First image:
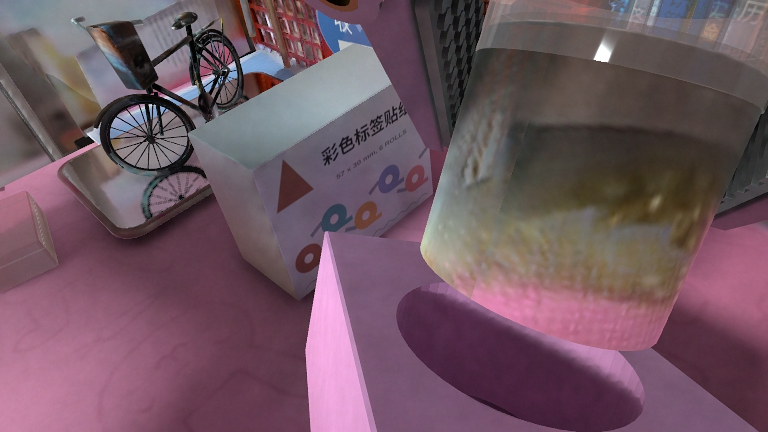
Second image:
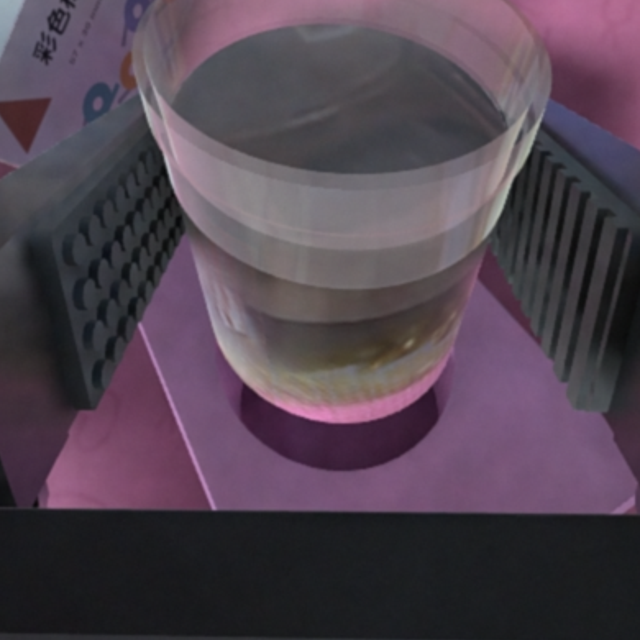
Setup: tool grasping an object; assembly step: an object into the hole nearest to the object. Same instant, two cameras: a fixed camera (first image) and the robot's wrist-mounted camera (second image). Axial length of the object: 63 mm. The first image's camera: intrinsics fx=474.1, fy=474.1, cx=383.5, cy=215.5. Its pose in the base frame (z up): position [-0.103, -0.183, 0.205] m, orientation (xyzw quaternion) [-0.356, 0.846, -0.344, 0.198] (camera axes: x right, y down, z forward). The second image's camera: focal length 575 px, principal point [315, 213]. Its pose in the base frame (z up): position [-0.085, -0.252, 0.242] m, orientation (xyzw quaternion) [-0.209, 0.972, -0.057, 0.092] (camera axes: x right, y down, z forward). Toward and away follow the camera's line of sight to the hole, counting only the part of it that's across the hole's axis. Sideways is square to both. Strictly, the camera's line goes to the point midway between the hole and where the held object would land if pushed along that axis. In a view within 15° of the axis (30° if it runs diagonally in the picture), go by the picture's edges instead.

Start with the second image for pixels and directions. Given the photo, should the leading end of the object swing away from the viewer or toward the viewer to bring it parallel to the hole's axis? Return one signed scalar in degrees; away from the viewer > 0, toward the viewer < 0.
+1
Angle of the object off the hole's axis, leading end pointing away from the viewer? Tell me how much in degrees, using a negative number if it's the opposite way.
-1
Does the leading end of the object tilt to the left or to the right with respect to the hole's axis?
left
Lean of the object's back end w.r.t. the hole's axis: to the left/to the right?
right
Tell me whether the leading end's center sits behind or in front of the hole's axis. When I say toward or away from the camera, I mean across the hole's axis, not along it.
behind
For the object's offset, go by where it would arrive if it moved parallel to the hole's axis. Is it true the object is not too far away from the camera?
No
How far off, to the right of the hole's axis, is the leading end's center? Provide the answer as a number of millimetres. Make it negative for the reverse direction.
0
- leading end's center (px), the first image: [529, 282]
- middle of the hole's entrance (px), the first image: [512, 338]
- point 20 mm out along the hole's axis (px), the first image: [536, 255]
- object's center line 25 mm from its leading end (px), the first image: [568, 174]
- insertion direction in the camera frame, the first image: [-0.19, 0.95, 0.26]
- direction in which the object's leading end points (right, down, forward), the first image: [-0.24, 0.93, 0.26]
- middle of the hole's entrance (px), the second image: [332, 339]
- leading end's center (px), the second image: [330, 298]
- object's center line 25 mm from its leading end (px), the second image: [332, 221]
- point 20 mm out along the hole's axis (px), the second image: [327, 291]
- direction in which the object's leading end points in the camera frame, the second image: [0.01, 0.66, 0.75]
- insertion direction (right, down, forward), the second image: [0.06, 0.65, 0.76]
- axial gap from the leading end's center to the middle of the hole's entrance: 13 mm
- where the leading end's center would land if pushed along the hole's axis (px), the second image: [333, 328]
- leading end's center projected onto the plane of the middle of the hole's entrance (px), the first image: [514, 333]
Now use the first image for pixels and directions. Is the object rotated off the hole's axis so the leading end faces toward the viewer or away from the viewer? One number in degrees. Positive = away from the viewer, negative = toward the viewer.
-1
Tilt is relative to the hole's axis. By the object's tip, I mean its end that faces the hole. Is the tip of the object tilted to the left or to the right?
The tip is tilted to the left.
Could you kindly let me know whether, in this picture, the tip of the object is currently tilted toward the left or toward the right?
The tip is tilted toward the left.
